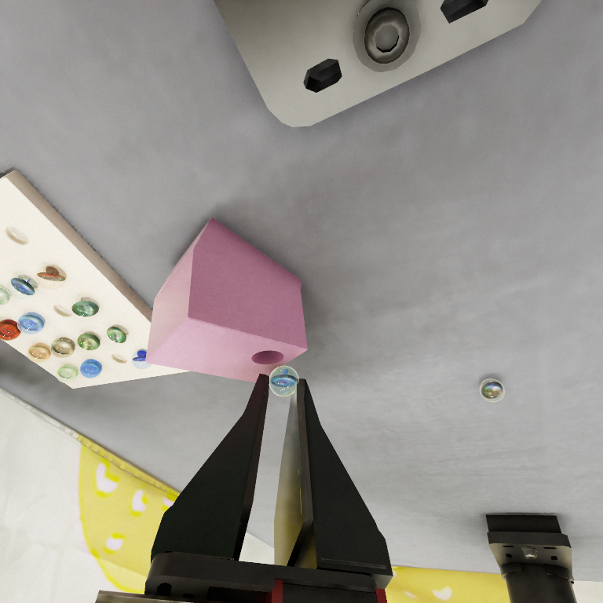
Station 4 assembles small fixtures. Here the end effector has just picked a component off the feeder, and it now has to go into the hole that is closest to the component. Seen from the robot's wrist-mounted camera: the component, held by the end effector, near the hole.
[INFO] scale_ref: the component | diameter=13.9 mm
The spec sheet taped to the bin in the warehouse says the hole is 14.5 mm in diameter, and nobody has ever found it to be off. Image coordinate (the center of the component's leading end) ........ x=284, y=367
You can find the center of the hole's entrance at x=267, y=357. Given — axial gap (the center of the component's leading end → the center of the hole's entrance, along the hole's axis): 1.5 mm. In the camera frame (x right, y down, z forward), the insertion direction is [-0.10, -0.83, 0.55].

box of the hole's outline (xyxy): [251, 350, 283, 364]
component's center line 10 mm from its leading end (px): x=283, y=387
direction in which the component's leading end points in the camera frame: [-0.01, -0.77, 0.63]
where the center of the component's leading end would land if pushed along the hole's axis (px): x=284, y=364
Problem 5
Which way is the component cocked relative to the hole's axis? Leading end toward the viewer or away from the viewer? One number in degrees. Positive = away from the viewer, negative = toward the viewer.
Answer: 6
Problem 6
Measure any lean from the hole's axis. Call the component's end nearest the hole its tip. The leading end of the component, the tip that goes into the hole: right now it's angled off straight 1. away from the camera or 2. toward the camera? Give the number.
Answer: 1
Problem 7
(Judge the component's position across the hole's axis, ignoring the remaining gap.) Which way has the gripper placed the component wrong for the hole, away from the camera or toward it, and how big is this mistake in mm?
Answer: Away from the camera, 9.0 mm.
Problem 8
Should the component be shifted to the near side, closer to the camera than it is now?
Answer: Yes
